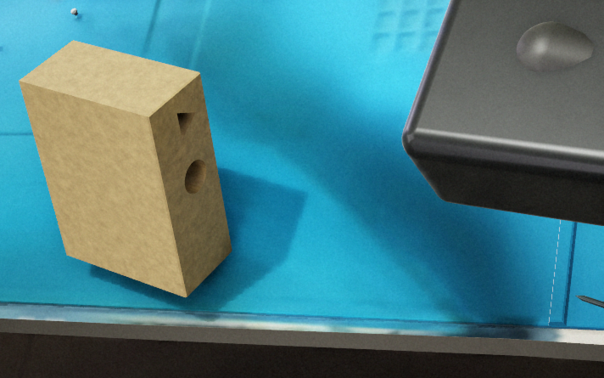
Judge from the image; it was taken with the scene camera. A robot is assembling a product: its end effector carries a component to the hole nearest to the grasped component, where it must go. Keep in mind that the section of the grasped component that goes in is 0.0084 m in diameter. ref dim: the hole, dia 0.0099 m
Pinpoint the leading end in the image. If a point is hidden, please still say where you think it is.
[575, 295]
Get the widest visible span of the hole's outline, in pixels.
36
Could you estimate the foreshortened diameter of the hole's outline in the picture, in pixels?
20
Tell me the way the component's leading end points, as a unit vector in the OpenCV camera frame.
[-0.94, -0.31, 0.15]
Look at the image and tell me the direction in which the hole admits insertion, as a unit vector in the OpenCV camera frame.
[-0.83, -0.25, 0.50]
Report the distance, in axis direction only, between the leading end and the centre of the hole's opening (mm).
113
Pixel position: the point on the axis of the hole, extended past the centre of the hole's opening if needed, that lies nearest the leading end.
[578, 292]
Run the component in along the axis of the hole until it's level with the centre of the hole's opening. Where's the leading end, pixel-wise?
[190, 178]
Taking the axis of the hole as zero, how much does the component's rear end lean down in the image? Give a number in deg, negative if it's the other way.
+1
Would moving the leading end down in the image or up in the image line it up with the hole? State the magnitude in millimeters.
1 mm up
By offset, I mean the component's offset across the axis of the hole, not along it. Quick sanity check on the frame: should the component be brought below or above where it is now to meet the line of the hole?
Above
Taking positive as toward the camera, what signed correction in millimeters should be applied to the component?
-2 mm
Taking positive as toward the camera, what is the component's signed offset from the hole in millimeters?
+2 mm
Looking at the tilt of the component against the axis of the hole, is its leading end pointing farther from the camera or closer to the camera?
Closer
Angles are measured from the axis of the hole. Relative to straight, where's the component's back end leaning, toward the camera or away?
It's leaning away from the camera.
